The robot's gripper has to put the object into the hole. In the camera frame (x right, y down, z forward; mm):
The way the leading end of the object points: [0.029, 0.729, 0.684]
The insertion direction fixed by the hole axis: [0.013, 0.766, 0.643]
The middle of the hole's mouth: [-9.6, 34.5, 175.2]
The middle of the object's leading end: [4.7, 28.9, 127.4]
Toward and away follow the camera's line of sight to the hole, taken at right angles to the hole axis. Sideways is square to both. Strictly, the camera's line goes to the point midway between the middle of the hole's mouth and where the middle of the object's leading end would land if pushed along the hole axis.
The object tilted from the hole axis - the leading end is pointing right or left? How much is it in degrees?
right, 1.0°
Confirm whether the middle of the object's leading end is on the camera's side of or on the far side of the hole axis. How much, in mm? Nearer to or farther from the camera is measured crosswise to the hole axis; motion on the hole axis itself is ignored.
camera's side, 34 mm
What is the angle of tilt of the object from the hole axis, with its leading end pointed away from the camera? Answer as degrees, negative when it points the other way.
3.1
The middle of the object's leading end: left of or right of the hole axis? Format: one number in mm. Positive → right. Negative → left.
13
